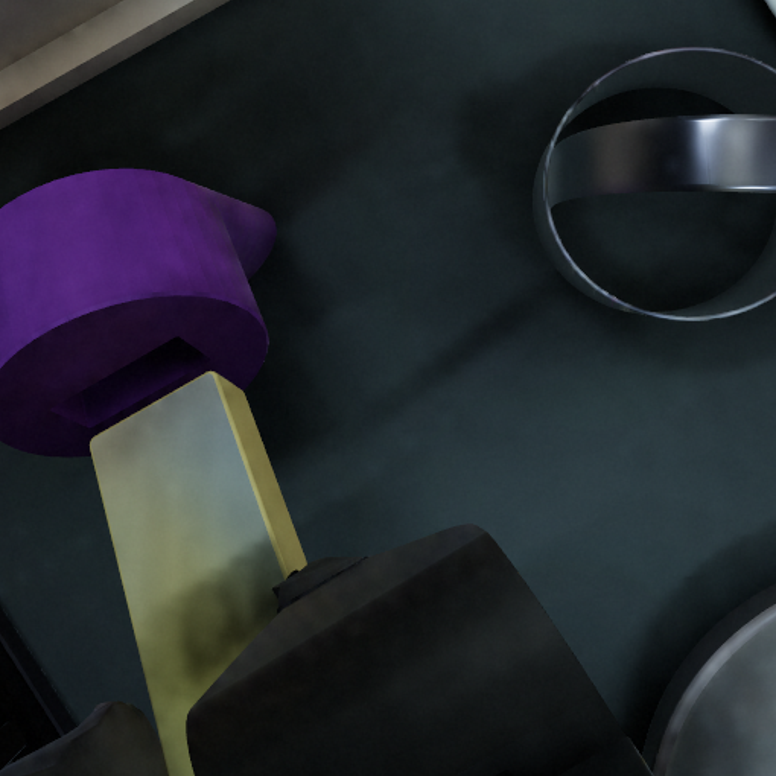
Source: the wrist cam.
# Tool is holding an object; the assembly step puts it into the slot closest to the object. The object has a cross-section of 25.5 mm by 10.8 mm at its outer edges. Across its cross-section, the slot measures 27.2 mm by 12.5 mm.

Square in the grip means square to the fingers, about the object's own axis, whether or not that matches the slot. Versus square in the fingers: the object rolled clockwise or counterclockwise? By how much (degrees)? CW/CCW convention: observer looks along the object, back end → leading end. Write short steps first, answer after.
Across its leading end, its midline runs from (104, 447) to (228, 376)
Square in the fingers, that would run from (100, 445) to (231, 379)
So it's rolled about 5° counterclockwise
Answer: 5 degrees counterclockwise
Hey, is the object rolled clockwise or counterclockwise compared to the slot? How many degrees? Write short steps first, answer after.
Across its leading end, its midline runs from (104, 447) to (228, 376)
Matched to the slot, that would run from (104, 447) to (228, 377)
So it's rolled about 0°
Answer: 0 degrees
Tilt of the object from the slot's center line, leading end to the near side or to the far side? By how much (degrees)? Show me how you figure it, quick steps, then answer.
Leading end at (165, 412)
30 mm back along its center line: (217, 583)
If it were straight, that would be at (217, 584)
The difference has a component of 0.5 px to the near side
At about 1.93 px/mm, that's 0.5 / 1.93 = 0.3 mm
Its back end leans asin(0.3 / 30) = 1° that way, so its leading end points to the far side
Answer: 1 degree to the far side
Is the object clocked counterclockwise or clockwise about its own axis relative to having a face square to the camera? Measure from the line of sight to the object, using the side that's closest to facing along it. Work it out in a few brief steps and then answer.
Across its leading end, its midline runs from (104, 447) to (228, 376)
Square to the camera, that would run from (92, 436) to (237, 389)
So it's rolled about 24° counterclockwise
Answer: counterclockwise
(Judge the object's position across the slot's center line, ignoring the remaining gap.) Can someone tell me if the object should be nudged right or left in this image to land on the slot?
It should be nudged left.
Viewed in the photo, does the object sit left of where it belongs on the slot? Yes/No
No
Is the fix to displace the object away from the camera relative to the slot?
Yes
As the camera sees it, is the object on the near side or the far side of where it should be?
the near side
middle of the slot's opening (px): (131, 384)
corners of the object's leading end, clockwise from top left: (86, 439), (213, 366), (243, 386), (122, 454)
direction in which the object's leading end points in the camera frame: [-0.33, -0.76, 0.56]
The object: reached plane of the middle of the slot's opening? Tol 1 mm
no
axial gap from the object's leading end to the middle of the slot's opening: 9.1 mm
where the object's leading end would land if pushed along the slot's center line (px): (152, 367)
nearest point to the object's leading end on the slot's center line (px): (144, 429)
